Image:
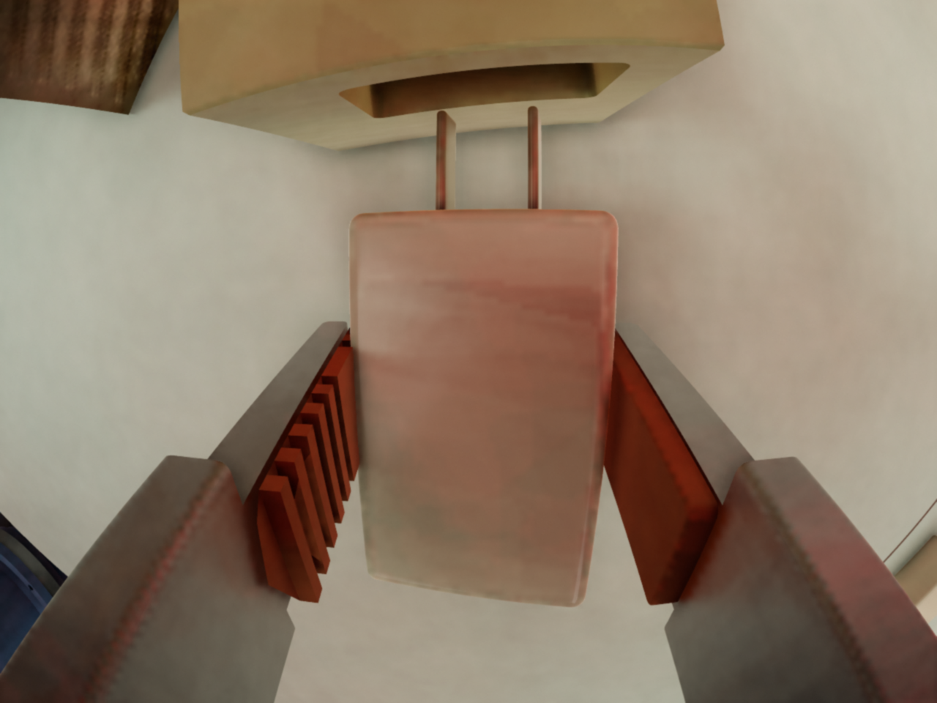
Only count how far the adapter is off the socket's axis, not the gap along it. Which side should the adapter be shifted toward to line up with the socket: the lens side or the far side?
the lens side
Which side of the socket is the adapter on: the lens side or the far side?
the far side
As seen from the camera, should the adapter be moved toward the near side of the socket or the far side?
near
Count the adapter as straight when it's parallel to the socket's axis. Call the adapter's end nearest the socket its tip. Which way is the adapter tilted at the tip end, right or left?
Right
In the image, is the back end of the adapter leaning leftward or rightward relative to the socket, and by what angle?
Leftward, 6°
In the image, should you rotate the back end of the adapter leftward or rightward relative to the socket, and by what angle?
Rightward, 6°
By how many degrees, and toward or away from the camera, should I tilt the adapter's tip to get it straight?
8 degrees, toward the camera.
